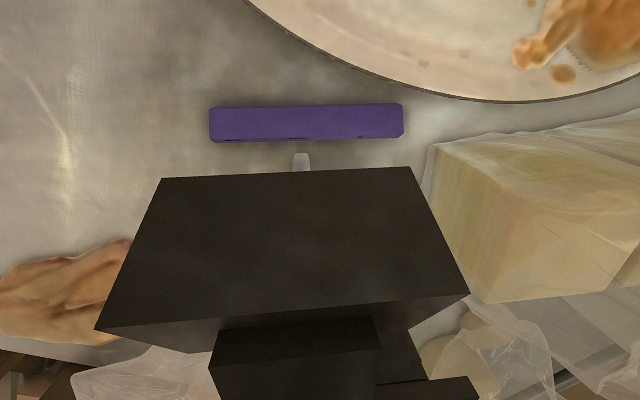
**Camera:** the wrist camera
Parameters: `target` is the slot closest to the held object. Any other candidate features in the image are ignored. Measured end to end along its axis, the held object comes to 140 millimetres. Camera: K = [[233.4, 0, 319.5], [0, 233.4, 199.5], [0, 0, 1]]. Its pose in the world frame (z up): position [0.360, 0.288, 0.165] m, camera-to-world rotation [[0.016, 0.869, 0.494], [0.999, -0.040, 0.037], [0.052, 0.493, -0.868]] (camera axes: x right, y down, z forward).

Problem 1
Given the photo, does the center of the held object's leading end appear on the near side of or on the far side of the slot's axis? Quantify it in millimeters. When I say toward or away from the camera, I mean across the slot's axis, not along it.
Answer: Hard to tell from this view: probably between 11.0 mm to the near side and 1.0 mm to the near side. I'd look again from closer, or from another side.
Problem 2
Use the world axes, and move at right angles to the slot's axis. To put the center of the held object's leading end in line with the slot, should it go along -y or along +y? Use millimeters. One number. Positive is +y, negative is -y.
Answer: -2.2
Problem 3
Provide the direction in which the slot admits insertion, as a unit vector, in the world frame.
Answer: [-0.85, 0.00, -0.52]
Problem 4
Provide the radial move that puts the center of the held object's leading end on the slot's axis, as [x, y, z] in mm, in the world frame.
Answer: [1.7, -2.2, -2.7]
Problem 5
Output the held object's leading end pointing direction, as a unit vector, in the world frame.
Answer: [-0.96, 0.02, -0.29]
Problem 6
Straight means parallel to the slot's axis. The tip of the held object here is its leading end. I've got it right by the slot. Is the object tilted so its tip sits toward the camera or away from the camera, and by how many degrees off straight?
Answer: Tip toward the camera, 15°
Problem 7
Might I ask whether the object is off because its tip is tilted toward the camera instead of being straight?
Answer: Yes
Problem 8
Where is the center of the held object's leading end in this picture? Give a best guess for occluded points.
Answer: (301, 153)
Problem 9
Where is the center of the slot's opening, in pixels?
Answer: (297, 138)
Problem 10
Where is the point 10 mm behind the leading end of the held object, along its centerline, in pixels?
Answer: (301, 168)
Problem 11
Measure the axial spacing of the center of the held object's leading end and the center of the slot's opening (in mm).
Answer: 10.8
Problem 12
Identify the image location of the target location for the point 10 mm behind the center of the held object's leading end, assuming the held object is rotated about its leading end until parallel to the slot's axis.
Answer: (301, 168)
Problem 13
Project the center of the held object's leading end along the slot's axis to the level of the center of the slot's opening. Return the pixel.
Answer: (300, 136)
